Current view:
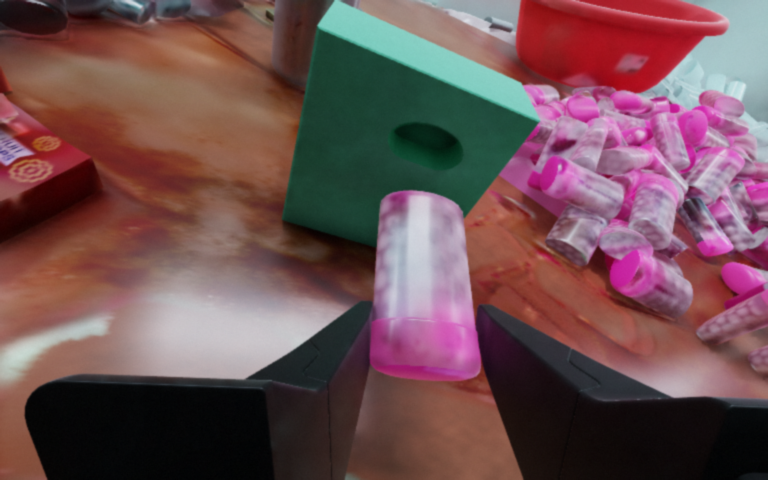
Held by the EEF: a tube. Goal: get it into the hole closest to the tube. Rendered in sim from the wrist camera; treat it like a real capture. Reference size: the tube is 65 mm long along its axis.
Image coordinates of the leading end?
(423, 206)
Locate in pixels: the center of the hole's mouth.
(427, 146)
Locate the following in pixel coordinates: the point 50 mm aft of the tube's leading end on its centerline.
(426, 328)
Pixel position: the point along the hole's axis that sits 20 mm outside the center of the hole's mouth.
(427, 172)
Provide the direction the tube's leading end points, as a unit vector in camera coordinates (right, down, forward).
[0.04, -0.86, 0.51]
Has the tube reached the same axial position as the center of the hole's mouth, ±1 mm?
No
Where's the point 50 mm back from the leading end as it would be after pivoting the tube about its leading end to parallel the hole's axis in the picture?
(425, 316)
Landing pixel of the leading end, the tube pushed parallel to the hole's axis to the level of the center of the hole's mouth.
(422, 160)
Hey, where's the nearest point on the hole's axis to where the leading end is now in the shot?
(428, 191)
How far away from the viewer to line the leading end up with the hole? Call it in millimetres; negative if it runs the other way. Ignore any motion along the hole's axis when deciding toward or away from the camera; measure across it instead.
-8
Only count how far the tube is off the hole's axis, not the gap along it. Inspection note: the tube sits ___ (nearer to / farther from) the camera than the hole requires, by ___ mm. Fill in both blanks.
Farther from, 8 mm
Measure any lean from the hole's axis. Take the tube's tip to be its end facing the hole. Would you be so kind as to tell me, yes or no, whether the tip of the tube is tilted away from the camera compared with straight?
No
